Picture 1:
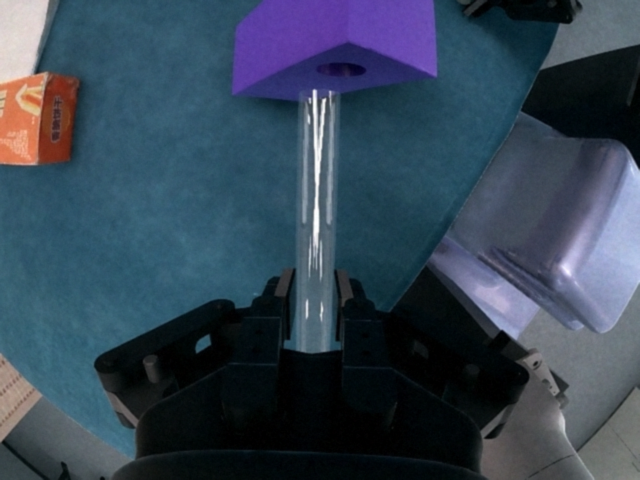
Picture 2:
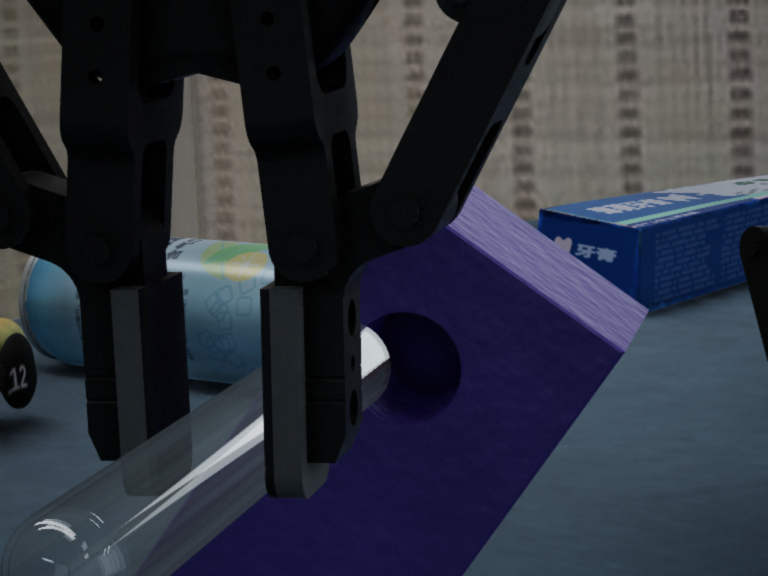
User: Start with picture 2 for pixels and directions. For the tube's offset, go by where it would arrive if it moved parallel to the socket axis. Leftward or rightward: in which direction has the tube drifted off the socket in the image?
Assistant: Leftward
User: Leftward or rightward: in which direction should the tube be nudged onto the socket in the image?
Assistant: Rightward
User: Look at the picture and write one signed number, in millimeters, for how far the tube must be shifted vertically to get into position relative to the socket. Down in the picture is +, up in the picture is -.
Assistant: +3 mm
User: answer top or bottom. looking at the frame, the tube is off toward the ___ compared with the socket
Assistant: top
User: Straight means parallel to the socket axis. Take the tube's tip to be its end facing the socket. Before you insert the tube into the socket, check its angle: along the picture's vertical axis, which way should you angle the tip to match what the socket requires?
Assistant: Up
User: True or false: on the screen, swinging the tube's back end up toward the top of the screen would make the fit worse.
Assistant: True
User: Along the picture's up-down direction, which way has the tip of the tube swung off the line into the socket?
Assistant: Downward
